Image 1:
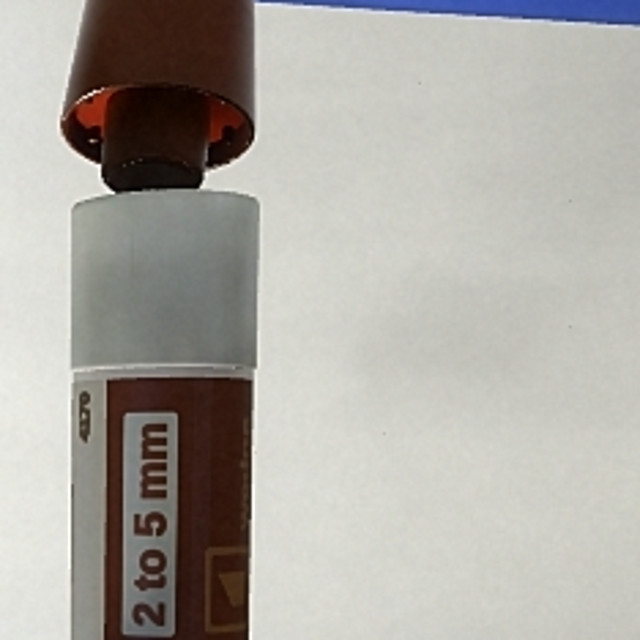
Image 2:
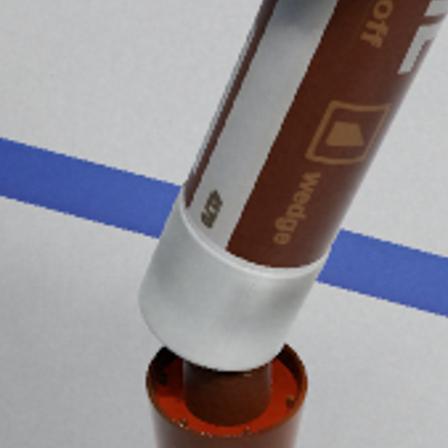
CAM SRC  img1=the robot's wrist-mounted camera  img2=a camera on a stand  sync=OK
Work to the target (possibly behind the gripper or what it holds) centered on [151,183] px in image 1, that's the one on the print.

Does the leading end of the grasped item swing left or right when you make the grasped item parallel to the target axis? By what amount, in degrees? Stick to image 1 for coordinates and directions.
right, 5°

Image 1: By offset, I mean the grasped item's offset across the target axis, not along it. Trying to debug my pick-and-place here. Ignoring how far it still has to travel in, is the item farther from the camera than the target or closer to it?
Closer

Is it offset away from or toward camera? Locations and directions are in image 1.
Toward

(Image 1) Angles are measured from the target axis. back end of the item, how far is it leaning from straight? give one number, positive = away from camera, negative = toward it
+17°

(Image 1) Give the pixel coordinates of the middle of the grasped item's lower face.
(164, 204)

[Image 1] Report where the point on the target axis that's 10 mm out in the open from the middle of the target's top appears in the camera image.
(141, 279)

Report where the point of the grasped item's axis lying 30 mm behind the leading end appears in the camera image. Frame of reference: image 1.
(160, 517)

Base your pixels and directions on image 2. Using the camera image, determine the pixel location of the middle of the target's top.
(228, 347)

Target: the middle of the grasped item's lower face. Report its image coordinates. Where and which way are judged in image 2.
(212, 314)

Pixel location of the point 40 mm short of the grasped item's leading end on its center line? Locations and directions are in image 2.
(333, 53)

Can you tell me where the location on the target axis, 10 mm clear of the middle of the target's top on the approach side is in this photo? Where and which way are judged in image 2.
(229, 285)

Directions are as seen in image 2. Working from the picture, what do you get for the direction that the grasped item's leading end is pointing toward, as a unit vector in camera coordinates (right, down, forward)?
[-0.41, 0.66, 0.63]

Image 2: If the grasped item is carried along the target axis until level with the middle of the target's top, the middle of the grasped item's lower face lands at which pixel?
(212, 334)

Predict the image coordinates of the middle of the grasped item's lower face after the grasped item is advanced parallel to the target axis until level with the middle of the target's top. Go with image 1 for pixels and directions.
(167, 172)
